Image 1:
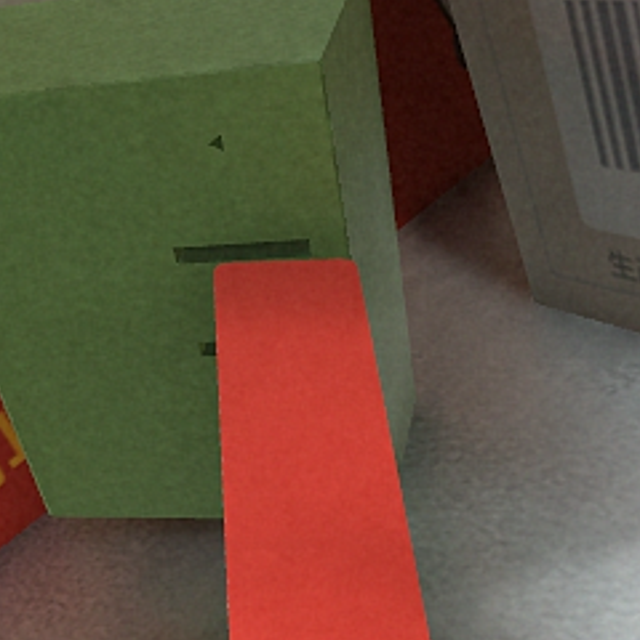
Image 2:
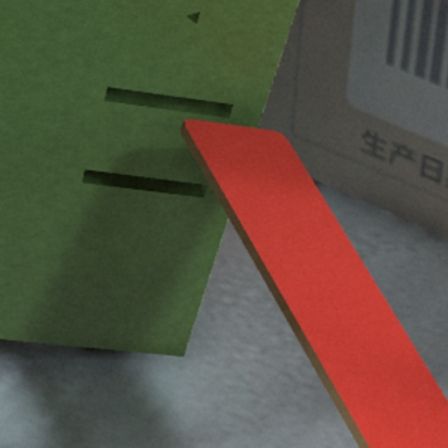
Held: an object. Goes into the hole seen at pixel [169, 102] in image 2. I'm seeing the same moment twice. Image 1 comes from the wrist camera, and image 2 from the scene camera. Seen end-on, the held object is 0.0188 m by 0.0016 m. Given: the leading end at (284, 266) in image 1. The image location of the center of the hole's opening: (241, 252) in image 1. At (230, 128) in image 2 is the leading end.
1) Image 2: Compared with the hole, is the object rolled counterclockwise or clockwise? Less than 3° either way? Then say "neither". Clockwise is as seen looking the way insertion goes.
clockwise
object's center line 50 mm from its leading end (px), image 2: (364, 356)
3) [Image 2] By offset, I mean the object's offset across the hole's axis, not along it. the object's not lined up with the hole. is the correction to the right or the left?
to the left
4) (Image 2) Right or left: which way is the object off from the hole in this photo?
It's off to the right.
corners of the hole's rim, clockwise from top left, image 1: (172, 247), (309, 239), (312, 256), (176, 264)
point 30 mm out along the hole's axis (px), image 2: (192, 224)
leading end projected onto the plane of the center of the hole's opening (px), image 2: (223, 99)
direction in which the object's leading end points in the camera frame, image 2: [-0.44, -0.67, 0.60]
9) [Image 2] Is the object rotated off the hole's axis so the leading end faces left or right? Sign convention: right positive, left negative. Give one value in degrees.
-13.2
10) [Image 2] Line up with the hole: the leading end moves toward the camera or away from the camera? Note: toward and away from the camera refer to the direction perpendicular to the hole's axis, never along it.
toward
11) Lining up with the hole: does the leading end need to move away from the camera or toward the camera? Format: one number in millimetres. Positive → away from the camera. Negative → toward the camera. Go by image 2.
-1.4
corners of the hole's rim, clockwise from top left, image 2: (107, 86), (233, 104), (229, 118), (103, 100)
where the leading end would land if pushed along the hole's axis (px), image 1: (295, 235)
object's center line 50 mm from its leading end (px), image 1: (315, 525)
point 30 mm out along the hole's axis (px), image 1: (186, 382)
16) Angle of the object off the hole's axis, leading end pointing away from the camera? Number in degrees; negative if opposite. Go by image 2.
-8.1
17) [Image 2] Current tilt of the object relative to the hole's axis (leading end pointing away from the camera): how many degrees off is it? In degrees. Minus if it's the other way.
-8.1
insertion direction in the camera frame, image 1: [0.24, -0.73, 0.64]
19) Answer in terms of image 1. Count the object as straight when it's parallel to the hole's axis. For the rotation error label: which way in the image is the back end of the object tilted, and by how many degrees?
Right, 14.2°
